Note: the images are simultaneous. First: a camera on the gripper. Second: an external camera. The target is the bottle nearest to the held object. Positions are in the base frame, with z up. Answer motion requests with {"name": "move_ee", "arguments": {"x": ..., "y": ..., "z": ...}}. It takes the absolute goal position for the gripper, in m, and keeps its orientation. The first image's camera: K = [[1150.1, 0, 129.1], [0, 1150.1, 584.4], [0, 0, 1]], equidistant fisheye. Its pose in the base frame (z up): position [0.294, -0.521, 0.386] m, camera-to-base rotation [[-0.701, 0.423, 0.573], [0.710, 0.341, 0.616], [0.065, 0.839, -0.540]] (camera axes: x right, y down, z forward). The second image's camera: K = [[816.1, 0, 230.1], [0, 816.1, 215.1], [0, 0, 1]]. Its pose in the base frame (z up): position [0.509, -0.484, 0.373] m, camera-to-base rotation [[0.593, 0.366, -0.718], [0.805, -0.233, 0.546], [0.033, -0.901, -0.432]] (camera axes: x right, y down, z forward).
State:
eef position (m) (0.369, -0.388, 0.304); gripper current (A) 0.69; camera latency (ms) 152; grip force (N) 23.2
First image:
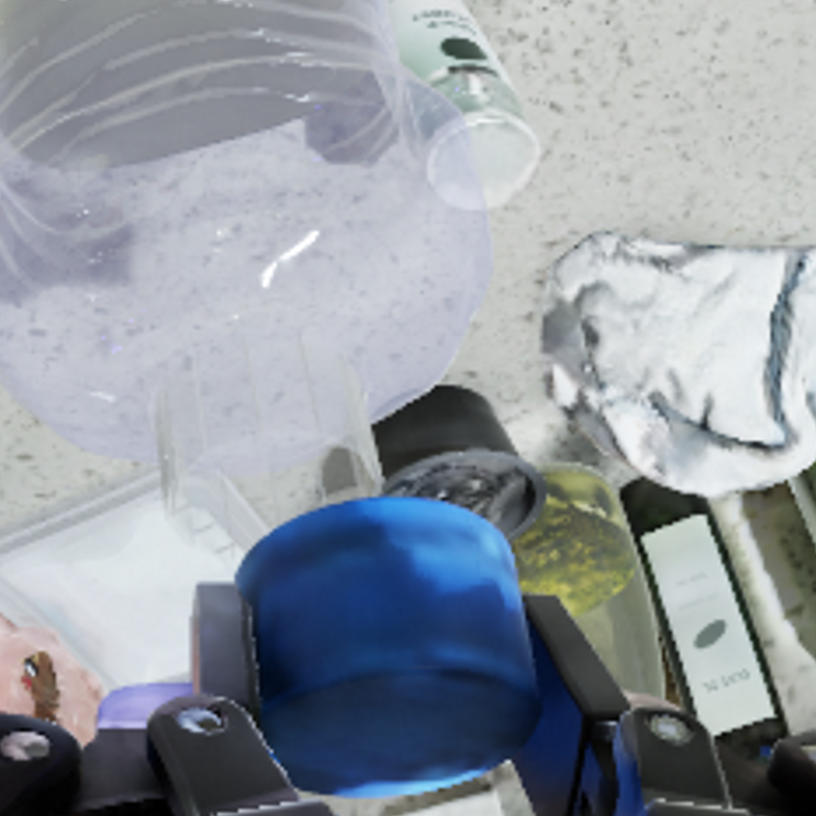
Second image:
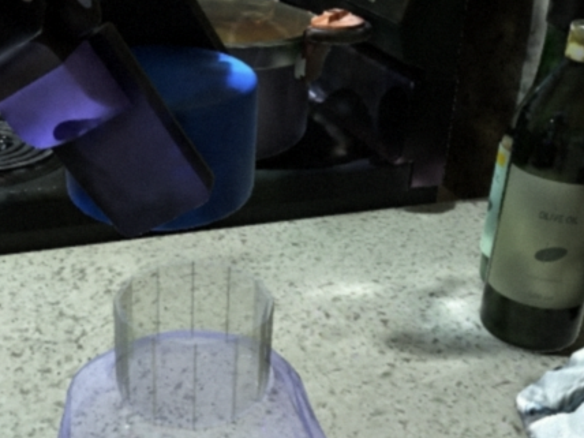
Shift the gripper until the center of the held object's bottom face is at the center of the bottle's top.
{"name": "move_ee", "arguments": {"x": 0.384, "y": -0.389, "z": 0.282}}
